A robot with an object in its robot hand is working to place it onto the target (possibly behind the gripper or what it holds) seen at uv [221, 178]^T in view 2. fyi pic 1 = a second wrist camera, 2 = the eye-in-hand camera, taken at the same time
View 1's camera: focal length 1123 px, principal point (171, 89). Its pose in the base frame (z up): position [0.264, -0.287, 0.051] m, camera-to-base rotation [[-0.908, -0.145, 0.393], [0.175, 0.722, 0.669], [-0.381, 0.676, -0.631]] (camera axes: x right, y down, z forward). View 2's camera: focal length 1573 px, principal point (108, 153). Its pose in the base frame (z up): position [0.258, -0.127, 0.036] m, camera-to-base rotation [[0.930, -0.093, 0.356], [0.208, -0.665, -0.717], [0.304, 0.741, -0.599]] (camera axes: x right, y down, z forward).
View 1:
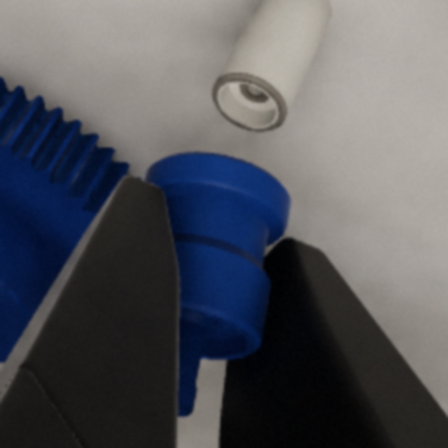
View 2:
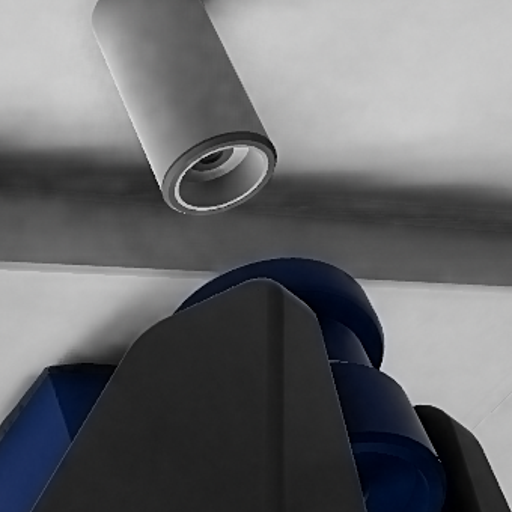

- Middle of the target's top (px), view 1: (247, 105)
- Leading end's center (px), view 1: (218, 187)
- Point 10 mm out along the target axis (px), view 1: (213, 173)
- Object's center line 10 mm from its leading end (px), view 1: (198, 281)
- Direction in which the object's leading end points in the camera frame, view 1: [0.20, -0.83, 0.52]
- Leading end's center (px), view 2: (261, 339)
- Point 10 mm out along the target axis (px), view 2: (275, 294)
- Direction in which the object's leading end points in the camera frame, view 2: [-0.21, -0.59, 0.78]
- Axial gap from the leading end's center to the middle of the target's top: 13 mm
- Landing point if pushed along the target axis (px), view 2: (196, 191)
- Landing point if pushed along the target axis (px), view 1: (260, 100)

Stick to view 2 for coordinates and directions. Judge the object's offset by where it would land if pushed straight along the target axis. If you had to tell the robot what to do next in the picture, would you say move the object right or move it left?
I'd say move it right.

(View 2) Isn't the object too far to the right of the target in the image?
No

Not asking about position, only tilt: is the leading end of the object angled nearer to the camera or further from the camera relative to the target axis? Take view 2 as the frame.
Further
